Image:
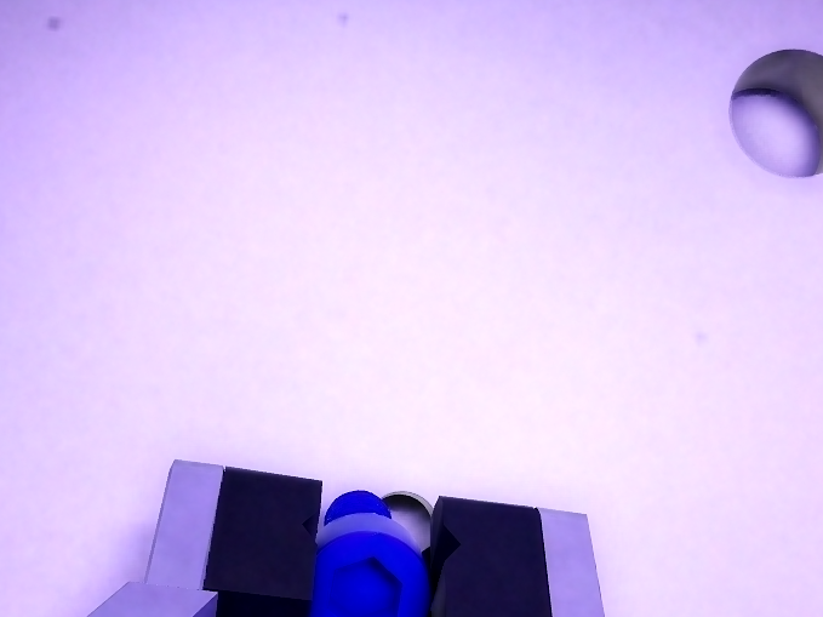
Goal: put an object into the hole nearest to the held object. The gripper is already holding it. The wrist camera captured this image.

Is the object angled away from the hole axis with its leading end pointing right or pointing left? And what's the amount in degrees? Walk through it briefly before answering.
Leading end at (358, 523)
20 mm back along its center line: (364, 569)
If it were straight, that would be at (356, 524)
The difference has a component of 8.3 px right
At about 9.62 px/mm, that's 8.3 / 9.62 = 0.9 mm
Its back end leans asin(0.9 / 20) = 3° that way, so its leading end points left
Answer: left, 3°
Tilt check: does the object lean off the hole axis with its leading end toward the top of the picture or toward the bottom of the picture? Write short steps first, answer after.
Leading end at (358, 523)
20 mm back along its center line: (364, 569)
If it were straight, that would be at (356, 524)
The difference has a component of 45.6 px toward the bottom of the picture
At about 9.69 px/mm, that's 45.6 / 9.69 = 4.7 mm
Its back end leans asin(4.7 / 20) = 14° that way, so its leading end points toward the top of the picture
Answer: up
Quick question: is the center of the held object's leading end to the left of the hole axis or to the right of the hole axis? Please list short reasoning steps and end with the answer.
Leading end at (358, 523), hole at (402, 528)
Gap along the axis ≈ 3.3 mm
Pushed straight in, it lands at (358, 523)
Its miss has a component of 43.6 px left
Scale that way ≈ 8.09 px/mm
Offset = 43.6 / 8.09 = 5.4 mm
Answer: left
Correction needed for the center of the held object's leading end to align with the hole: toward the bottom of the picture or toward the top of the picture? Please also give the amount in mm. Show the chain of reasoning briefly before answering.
Leading end at (358, 523), hole at (402, 528)
Gap along the axis ≈ 3.3 mm
Pushed straight in, it lands at (358, 523)
Its miss has a component of 5.5 px toward the top of the picture
Scale that way ≈ 8.14 px/mm
Offset = 5.5 / 8.14 = 0.7 mm
Answer: down, 0.7 mm
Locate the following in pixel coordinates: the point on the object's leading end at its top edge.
(358, 489)
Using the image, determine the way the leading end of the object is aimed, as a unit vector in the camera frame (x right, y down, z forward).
[-0.04, -0.13, 0.99]
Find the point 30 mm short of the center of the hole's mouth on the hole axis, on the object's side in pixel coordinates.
(410, 531)
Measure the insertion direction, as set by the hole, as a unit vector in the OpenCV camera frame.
[0.00, 0.10, 0.99]
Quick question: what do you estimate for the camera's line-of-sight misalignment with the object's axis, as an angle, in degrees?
14°
